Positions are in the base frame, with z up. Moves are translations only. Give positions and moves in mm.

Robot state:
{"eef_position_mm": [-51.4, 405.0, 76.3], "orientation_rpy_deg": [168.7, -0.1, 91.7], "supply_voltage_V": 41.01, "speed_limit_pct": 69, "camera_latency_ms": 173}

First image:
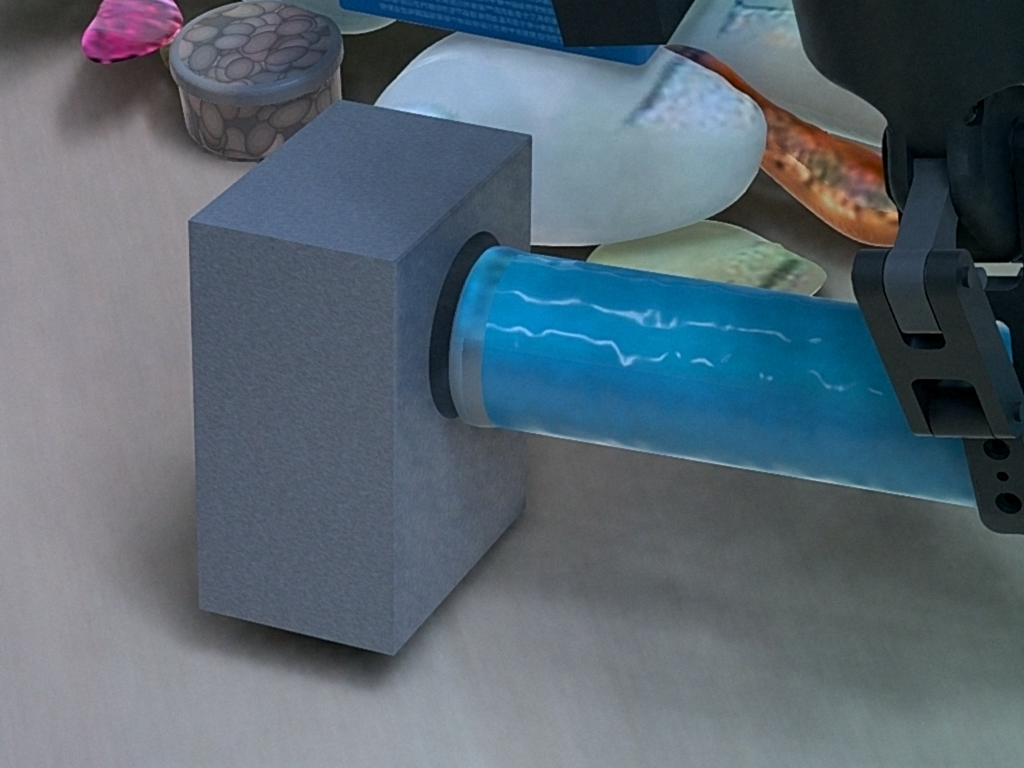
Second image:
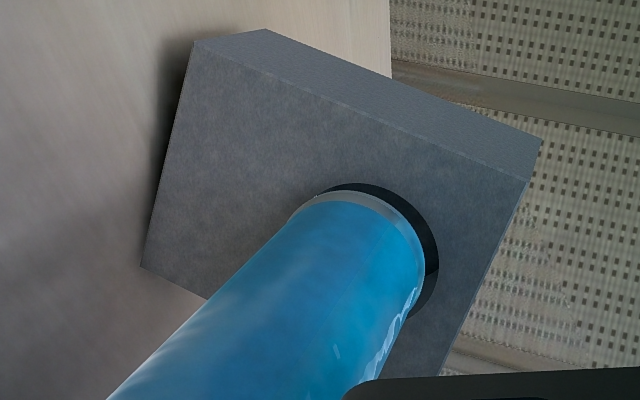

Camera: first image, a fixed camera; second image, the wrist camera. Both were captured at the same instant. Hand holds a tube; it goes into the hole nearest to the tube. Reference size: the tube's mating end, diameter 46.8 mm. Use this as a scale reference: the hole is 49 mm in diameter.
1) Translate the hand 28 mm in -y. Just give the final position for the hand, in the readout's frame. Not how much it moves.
[-51.4, 377.0, 76.3]
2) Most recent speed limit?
69%
